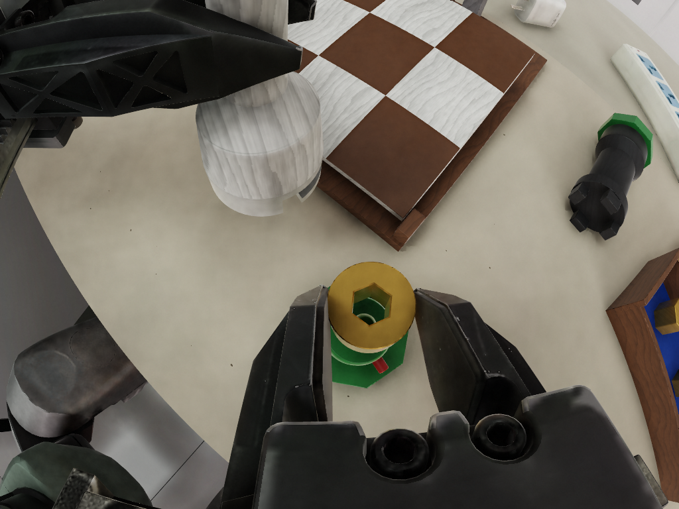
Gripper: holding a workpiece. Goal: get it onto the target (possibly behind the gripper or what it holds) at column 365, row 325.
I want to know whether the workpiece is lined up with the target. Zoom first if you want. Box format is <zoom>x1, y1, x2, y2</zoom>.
<zoom>290, 260, 420, 390</zoom>
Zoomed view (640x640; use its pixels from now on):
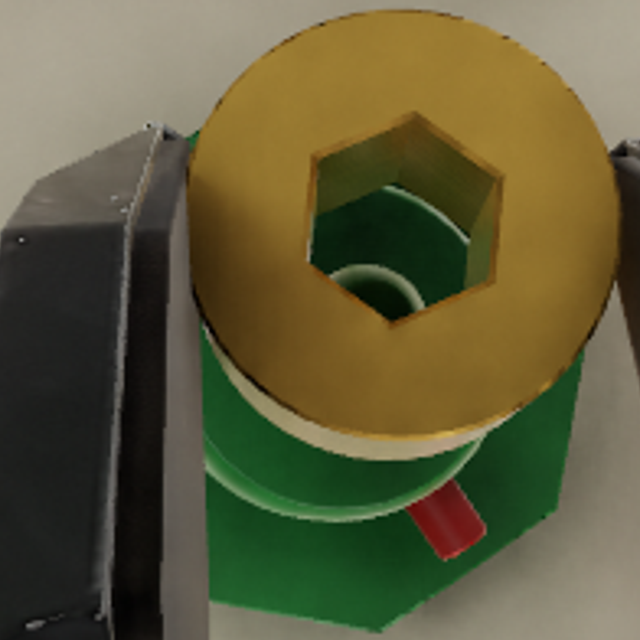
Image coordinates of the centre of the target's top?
(371, 322)
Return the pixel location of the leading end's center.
(387, 270)
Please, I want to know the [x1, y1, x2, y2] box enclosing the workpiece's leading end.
[196, 87, 576, 460]
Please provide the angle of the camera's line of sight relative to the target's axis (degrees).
10 deg
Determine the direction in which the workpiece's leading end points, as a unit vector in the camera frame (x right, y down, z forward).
[0.03, 0.35, 0.94]
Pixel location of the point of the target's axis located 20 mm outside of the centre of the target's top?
(422, 286)
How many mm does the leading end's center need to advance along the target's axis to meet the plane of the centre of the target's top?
Can't tell exactly from nearly end-on: probably 0 to 10 mm. A side view would settle it.
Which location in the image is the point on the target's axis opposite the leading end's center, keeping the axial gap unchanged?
(377, 319)
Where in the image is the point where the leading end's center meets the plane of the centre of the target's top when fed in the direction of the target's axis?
(382, 274)
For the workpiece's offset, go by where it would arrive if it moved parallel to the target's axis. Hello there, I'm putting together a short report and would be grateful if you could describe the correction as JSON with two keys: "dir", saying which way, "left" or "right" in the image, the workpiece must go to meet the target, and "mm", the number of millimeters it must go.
{"dir": "left", "mm": 0.8}
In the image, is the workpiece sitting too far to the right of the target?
Yes
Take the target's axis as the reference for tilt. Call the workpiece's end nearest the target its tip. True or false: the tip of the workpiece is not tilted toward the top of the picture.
True
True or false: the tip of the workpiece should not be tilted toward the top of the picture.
False
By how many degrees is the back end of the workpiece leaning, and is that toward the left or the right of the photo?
6°, toward the left.
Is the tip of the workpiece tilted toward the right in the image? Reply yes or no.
yes
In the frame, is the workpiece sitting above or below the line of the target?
Above
